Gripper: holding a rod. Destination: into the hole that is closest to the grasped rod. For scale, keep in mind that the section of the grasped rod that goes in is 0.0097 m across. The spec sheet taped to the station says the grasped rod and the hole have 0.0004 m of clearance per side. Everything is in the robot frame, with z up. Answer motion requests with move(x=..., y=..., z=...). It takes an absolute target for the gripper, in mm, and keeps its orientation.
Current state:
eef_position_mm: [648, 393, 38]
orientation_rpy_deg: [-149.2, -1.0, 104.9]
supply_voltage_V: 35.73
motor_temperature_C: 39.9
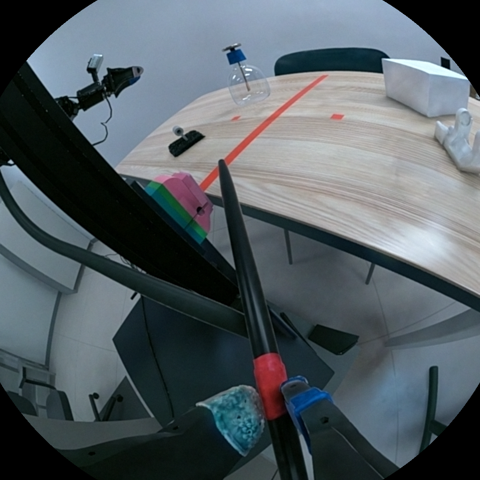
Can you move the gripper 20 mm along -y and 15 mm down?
move(x=648, y=373, z=23)
